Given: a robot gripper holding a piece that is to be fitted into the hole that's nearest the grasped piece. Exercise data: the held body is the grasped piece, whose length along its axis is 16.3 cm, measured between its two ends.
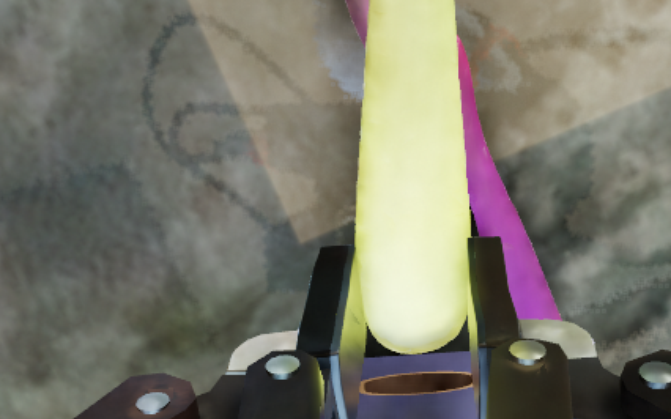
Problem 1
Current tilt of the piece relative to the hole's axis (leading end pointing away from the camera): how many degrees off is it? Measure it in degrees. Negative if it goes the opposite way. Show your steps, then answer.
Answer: Leading end at [417, 351]
50 mm back along its center line: [408, 123]
If it were straight, that would be at [413, 146]
The difference has a component of 27.2 px further from the camera
At about 3.05 px/mm, that's 27.2 / 3.05 = 8.9 mm
Its tail end leans asin(8.9 / 50) = 10° that way, so its leading end points nearer to the camera
Final answer: -10

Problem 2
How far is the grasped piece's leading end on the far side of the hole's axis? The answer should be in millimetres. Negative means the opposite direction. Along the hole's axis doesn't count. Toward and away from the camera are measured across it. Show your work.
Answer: Leading end at [417, 351], hole at [418, 383]
Gap along the axis ≈ 10.5 mm
Pushed straight in, it lands at [418, 385]
Its miss has a component of 2.2 px nearer to the camera
Scale that way ≈ 3.4 px/mm
Offset = 2.2 / 3.4 = 0.6 mm
Final answer: -0.6
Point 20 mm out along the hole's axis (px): [417, 316]
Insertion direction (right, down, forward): [0.02, 0.73, 0.68]
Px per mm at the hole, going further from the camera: 3.4
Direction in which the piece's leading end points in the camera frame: [0.03, 0.84, 0.54]
